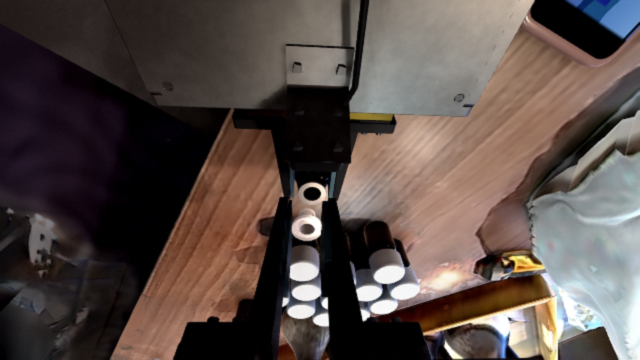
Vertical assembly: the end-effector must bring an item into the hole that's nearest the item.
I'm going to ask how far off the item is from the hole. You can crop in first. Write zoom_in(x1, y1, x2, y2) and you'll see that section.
zoom_in(230, 170, 330, 270)
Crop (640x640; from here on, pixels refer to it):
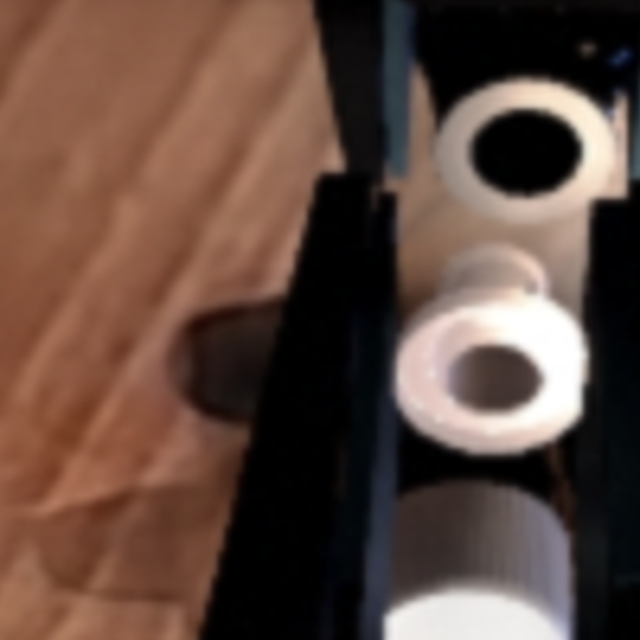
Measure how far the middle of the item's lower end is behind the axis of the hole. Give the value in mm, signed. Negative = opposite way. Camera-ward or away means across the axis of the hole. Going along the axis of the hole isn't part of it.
-2.5
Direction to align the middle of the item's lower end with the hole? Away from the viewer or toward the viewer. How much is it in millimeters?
2.5 mm away
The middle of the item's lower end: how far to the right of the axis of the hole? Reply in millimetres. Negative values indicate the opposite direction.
-3.0
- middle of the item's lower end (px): (494, 286)
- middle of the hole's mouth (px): (525, 153)
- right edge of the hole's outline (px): (579, 152)
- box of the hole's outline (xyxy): [472, 110, 579, 194]
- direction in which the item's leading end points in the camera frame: [-0.03, -0.53, 0.85]
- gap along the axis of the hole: 22.3 mm
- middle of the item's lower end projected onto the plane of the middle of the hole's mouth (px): (495, 134)
